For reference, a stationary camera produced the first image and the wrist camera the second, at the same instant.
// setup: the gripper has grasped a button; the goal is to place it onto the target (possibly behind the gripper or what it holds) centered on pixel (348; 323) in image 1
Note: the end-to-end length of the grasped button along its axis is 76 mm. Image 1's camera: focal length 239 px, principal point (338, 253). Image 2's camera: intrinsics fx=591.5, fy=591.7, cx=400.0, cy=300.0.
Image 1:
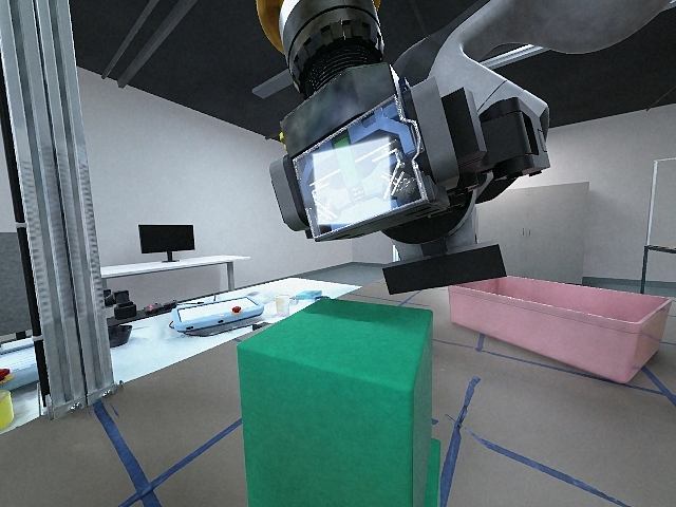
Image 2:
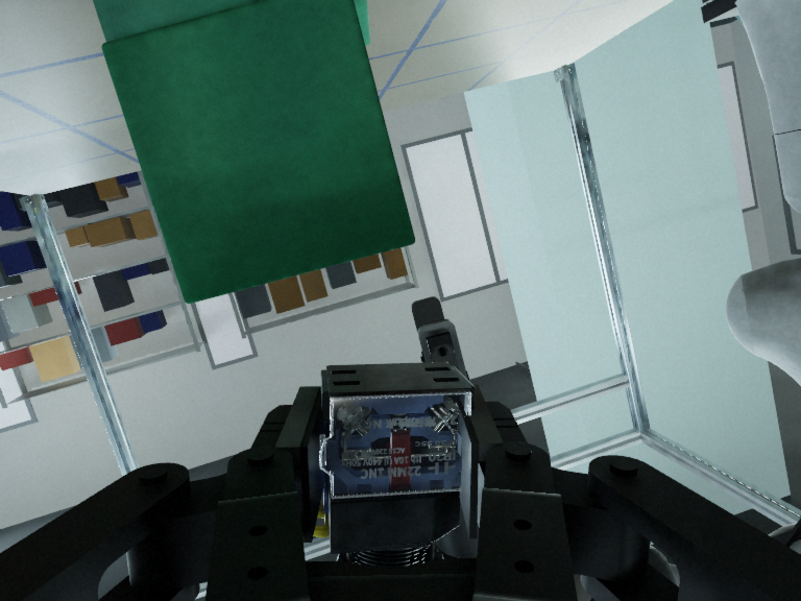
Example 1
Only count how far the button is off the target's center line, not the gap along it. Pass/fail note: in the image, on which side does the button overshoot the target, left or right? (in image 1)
Right
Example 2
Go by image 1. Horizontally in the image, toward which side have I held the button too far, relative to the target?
The right.
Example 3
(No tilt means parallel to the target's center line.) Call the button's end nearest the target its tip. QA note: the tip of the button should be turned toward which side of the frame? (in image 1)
Left
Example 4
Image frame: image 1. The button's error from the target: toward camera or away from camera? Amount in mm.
Toward camera, 3 mm.
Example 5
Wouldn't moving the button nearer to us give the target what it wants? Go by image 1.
No
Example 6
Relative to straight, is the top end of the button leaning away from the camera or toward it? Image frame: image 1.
It leans 6 degrees away from the camera.
